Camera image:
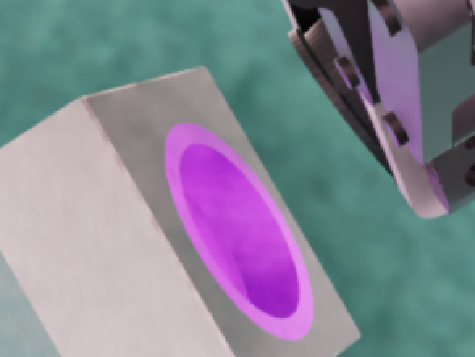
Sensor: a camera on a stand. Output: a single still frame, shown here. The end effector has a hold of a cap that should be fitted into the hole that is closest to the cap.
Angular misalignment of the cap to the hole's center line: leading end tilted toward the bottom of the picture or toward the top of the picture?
down
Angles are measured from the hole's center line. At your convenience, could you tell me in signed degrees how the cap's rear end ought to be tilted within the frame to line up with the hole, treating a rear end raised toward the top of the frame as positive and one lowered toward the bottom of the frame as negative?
-6°
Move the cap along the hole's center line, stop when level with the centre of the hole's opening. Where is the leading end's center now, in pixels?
(226, 184)
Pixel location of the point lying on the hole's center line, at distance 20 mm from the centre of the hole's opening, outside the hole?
(340, 171)
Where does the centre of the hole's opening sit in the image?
(241, 230)
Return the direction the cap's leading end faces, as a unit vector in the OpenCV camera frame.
[-0.79, 0.60, 0.15]
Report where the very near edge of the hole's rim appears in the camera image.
(208, 251)
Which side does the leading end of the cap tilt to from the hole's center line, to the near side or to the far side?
near side
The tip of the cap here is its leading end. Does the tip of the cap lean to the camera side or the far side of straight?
It leans to the camera side, by 13°.
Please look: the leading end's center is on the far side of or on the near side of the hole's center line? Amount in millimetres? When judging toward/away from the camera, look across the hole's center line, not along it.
5 mm to the far side
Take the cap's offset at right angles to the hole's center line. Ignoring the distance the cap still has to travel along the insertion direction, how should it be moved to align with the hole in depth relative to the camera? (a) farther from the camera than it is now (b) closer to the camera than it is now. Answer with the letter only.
b
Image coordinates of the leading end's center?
(347, 110)
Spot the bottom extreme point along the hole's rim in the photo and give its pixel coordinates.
(292, 315)
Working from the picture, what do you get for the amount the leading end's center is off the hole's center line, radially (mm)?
9
